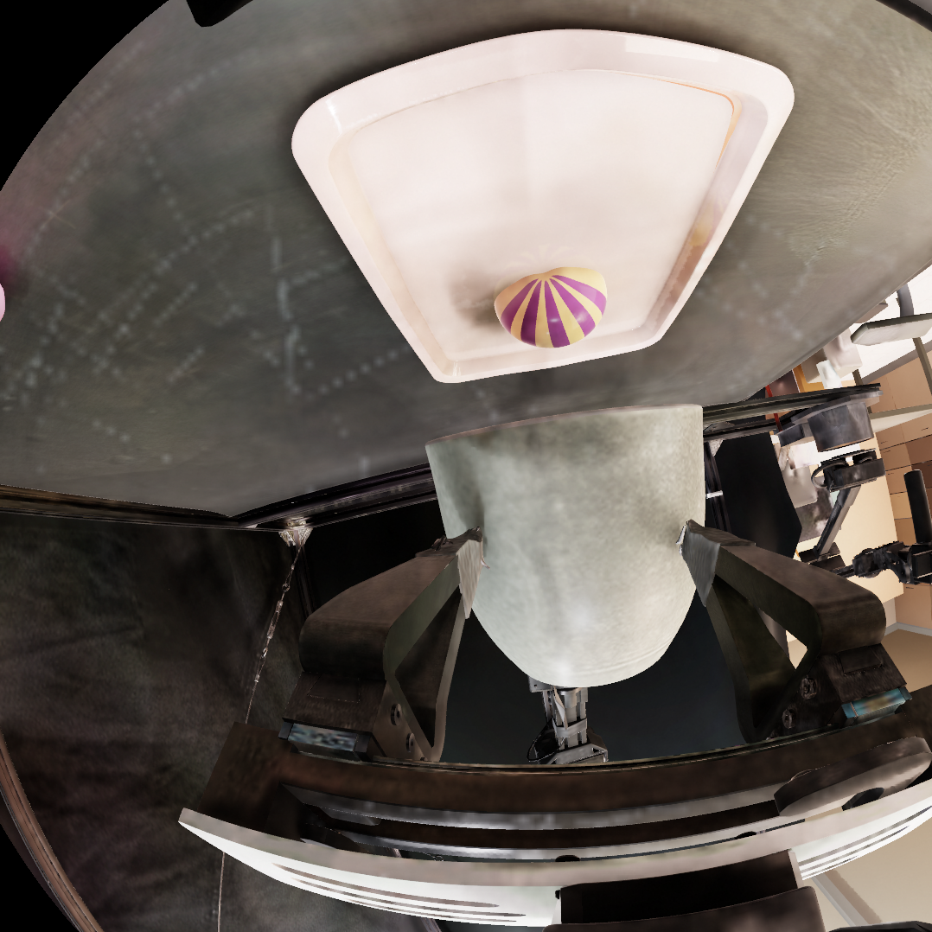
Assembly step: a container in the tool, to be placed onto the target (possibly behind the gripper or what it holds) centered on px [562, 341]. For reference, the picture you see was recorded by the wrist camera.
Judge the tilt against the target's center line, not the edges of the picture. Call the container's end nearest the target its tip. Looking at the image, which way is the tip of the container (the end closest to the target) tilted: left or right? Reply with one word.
right

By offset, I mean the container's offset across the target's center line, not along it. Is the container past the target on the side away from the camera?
No

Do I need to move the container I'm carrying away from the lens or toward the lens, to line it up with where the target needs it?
I need to move it away from the lens.

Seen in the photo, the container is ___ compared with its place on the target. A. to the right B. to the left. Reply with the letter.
B

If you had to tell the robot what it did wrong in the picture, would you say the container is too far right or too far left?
I'd say it's too far left.

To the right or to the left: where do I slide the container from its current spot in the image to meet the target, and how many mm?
To the right, 8 mm

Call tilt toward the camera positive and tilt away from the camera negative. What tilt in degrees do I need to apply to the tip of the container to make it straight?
-12°

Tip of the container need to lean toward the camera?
No

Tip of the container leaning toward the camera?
Yes
